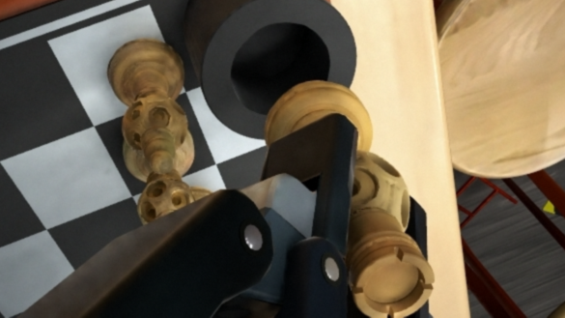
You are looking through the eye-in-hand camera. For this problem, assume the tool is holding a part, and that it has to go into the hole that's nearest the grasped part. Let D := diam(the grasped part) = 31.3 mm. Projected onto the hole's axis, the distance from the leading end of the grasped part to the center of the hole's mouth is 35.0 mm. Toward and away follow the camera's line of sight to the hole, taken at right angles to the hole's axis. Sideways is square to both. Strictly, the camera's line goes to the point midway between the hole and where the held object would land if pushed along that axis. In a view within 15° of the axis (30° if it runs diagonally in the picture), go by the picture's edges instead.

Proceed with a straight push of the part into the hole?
No. Tilt the part's back end 2.1° right and 10.3° away from the camera, pivoting on its leading end. Move the part 0.0027 m toward the camera. Then guide it straight in.
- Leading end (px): (315, 128)
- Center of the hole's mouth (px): (281, 71)
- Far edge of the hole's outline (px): (304, 108)
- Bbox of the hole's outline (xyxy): [230, 22, 329, 116]
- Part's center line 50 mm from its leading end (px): (359, 215)
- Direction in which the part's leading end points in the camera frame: [-0.17, -0.41, 0.90]
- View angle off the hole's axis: 29.7°
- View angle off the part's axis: 25.8°
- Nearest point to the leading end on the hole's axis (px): (312, 121)
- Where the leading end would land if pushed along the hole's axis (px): (284, 77)
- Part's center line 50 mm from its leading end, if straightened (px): (382, 236)
